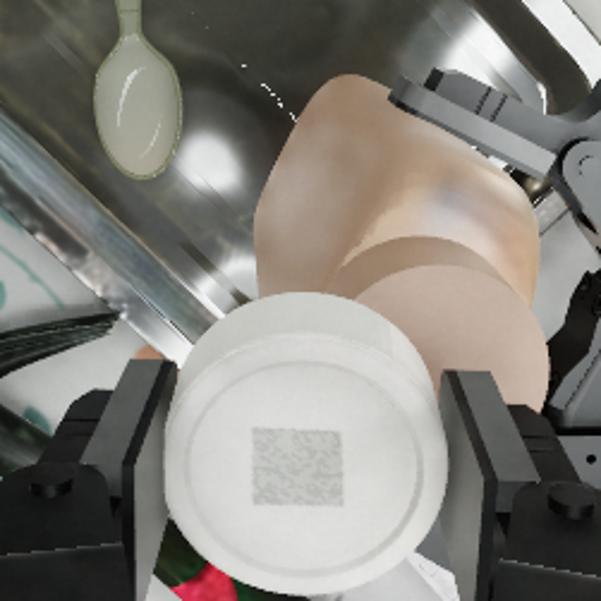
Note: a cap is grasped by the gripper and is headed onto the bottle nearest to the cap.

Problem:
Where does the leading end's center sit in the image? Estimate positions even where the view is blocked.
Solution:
[303, 416]

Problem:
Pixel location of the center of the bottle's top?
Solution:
[434, 376]

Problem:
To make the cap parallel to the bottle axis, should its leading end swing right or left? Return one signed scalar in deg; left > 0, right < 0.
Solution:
4

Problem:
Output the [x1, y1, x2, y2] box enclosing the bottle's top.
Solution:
[320, 265, 549, 481]

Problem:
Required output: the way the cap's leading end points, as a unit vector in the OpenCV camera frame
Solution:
[0.03, -0.25, 0.97]

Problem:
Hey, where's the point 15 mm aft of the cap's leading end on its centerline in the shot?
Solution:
[303, 462]

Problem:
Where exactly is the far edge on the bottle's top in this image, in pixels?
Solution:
[464, 478]

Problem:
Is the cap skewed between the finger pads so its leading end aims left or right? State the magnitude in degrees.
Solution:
0°

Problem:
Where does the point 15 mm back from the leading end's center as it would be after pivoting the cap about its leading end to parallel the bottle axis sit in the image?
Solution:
[310, 460]
